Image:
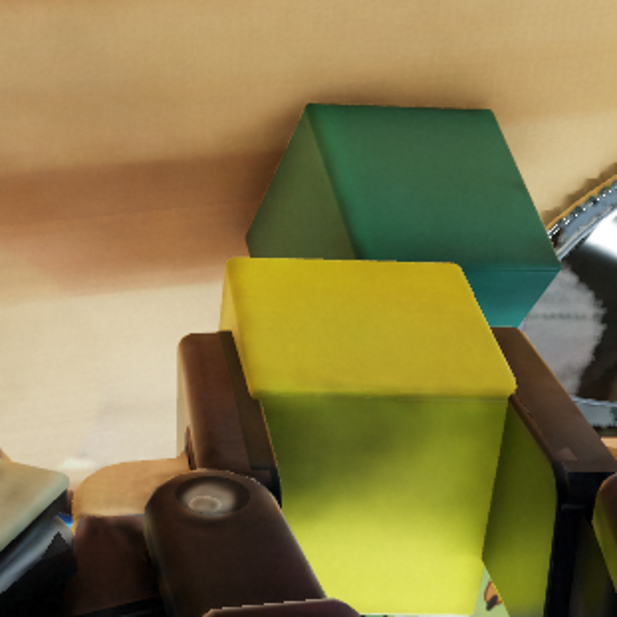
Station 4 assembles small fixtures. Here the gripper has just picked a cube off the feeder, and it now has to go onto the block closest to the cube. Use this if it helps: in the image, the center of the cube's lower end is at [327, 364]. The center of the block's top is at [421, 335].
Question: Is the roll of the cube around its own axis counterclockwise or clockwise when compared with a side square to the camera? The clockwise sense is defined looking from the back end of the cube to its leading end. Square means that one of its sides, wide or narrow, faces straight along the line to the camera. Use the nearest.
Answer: clockwise

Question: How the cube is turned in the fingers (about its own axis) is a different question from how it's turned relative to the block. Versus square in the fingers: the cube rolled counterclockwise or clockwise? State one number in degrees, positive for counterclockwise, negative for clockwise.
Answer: -3
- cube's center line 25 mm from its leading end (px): [362, 488]
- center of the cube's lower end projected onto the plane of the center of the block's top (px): [309, 308]

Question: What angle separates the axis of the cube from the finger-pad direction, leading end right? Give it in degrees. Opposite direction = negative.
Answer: 0

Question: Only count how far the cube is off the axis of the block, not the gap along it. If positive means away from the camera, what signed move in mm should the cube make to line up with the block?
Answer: +14.7 mm
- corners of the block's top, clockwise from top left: [362, 264], [567, 267], [471, 395], [285, 397]

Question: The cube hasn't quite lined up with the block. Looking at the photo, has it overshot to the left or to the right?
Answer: It has overshot to the left.

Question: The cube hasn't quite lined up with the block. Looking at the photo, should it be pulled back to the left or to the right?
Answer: It should be pulled back to the right.
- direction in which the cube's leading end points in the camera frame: [-0.01, -0.51, 0.86]

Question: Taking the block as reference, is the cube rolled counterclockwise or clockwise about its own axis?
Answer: counterclockwise

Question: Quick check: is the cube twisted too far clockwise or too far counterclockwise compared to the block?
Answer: counterclockwise
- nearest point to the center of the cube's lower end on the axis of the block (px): [440, 389]

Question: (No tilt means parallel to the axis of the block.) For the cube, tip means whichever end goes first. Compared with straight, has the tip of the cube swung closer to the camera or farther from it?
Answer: farther
